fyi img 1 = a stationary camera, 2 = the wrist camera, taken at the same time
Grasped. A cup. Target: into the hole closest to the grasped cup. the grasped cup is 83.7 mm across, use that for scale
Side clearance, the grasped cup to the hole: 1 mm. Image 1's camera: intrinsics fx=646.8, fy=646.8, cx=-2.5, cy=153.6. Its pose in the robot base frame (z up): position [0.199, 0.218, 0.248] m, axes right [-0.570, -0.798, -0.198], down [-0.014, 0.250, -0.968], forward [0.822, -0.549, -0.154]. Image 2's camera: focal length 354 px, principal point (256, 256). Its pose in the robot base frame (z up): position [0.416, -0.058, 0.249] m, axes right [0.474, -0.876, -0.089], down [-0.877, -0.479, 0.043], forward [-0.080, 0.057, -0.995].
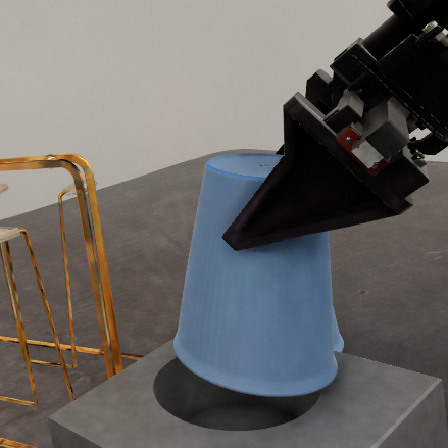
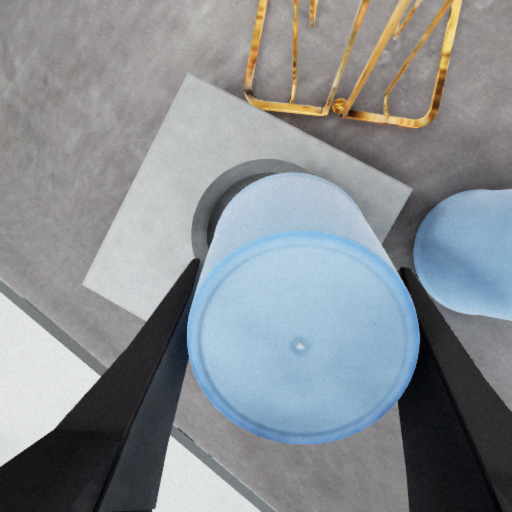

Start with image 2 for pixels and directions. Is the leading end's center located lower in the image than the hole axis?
yes

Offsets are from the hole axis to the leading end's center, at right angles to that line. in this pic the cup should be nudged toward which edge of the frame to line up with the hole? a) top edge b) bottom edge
a

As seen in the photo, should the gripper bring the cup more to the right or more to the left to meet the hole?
It should bring it more to the left.

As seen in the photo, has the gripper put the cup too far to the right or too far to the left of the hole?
It has put it too far to the right.

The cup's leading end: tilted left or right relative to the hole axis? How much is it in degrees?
1° left

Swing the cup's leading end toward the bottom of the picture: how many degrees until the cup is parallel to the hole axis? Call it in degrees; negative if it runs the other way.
10

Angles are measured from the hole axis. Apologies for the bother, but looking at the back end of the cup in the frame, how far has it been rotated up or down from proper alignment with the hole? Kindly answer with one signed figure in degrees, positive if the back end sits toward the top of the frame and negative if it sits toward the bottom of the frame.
-10°
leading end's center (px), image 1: (251, 353)
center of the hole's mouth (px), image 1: (233, 382)
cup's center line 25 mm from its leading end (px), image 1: (254, 311)
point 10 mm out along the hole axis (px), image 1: (230, 365)
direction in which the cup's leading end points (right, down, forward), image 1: [0.03, 0.98, 0.22]
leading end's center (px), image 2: (290, 252)
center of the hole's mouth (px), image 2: (265, 235)
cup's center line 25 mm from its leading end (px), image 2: (291, 264)
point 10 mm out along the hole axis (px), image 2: (264, 235)
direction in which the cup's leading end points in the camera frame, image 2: [0.07, -0.22, 0.97]
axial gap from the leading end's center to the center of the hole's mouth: 10 mm
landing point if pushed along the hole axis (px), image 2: (290, 252)
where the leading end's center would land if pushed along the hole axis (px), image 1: (254, 370)

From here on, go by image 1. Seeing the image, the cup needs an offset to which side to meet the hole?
The left
